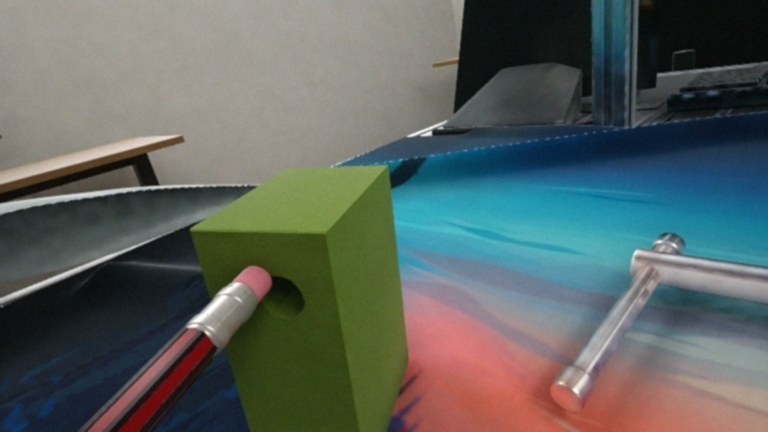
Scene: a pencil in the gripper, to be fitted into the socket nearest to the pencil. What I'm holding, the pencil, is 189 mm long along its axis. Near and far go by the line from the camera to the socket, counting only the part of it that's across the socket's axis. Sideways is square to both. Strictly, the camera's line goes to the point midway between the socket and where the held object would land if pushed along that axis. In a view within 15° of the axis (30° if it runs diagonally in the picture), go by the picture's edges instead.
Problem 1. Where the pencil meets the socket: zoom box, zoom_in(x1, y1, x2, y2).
zoom_in(150, 180, 360, 390)
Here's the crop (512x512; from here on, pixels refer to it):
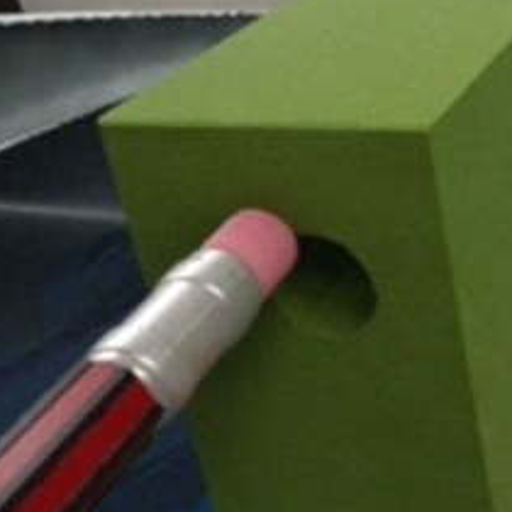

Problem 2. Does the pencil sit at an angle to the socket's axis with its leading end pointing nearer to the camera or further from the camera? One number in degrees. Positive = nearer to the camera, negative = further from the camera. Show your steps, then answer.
If it were straight, the pencil would be seen about 45° from end-on
It's seen about 46° from end-on
Its back end leans 46 - 45 = 1° further from the camera, so its leading end points nearer to the camera
Answer: +1

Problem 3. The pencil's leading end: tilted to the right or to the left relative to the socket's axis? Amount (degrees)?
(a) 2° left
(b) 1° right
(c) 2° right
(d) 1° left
a

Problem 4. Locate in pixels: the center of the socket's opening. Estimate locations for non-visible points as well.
(320, 288)

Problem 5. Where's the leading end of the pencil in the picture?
(265, 238)

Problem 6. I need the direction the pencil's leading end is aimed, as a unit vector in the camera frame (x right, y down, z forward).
[0.26, -0.43, 0.86]

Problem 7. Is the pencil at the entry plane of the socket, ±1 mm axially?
Yes

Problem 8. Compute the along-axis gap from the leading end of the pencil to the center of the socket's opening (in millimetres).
0.9

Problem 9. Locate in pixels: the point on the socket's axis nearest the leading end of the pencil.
(315, 293)

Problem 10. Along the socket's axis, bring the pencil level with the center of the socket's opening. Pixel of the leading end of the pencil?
(270, 233)
